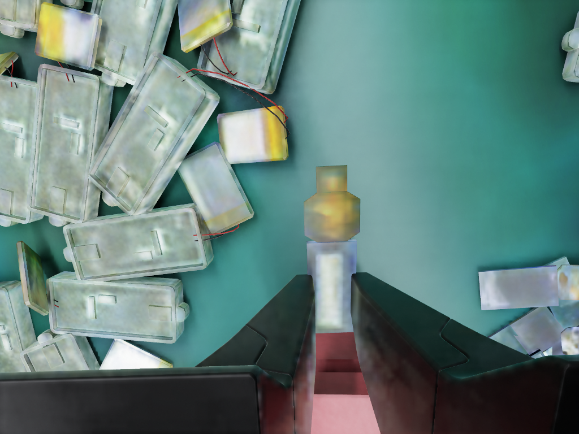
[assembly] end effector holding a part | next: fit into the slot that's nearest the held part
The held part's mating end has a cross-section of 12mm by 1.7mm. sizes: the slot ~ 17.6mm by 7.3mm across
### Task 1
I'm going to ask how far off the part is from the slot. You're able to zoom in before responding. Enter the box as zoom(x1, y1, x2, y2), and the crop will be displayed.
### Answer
zoom(130, 74, 490, 434)
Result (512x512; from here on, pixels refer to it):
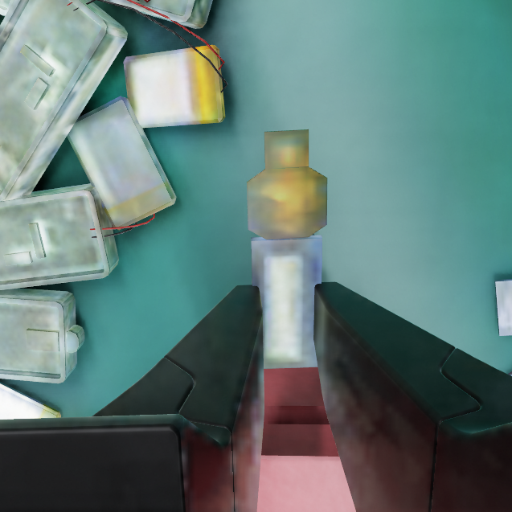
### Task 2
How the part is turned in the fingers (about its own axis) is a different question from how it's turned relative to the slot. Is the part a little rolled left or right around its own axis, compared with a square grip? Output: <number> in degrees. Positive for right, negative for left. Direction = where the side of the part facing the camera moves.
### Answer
0
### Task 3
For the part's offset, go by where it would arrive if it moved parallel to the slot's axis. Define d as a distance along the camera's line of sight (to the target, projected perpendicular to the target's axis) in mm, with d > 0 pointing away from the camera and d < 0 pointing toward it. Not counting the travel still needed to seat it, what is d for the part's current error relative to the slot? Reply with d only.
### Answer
-12.3
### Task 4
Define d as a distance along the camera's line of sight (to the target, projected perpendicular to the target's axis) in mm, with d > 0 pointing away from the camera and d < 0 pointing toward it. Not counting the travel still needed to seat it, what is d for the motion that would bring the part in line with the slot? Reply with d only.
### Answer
12.3
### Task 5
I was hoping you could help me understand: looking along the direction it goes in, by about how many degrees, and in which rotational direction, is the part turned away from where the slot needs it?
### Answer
7° counterclockwise
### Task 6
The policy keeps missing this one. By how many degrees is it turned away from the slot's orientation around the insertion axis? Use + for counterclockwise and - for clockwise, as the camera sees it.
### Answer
7°
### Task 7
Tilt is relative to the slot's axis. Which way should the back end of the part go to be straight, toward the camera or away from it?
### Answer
Away from the camera, by 10°.
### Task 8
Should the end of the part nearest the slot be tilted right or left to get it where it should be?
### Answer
right
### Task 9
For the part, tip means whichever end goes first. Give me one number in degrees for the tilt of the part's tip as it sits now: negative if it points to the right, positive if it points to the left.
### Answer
+2°
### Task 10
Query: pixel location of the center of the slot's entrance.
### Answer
[288, 414]
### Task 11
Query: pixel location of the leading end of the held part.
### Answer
[286, 365]
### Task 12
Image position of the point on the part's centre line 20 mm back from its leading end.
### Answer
[285, 267]
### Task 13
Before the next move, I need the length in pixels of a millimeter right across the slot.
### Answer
4.9
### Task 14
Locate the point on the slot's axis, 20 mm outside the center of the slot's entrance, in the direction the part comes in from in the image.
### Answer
[284, 323]
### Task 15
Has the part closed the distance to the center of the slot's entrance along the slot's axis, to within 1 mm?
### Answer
No
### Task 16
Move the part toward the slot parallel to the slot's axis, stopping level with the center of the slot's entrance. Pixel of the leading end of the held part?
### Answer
[290, 448]
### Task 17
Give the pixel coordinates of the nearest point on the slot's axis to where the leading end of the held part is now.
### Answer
[285, 339]
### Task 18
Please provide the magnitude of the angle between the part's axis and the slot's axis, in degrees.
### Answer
10°
